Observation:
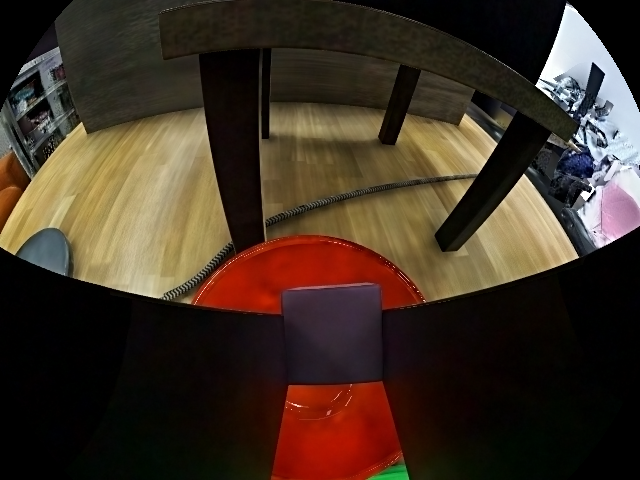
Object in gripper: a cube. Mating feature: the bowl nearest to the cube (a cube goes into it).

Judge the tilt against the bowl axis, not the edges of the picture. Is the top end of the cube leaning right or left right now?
Left

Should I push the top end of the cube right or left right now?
Right

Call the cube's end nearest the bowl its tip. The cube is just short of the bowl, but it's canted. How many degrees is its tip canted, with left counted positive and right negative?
-11°

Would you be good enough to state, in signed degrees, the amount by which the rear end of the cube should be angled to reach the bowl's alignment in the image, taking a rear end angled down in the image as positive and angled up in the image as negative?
-26°

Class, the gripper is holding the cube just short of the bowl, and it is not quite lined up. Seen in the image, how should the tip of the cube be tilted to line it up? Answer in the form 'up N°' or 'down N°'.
down 26°

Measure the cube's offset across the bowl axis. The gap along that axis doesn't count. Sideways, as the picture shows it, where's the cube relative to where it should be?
Too far right

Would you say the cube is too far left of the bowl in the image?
No

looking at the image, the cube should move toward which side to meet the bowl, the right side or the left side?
the left side

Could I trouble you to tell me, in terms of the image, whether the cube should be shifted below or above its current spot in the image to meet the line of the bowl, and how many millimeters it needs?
Below, 10.3 mm

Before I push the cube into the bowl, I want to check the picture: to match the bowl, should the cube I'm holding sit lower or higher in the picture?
lower
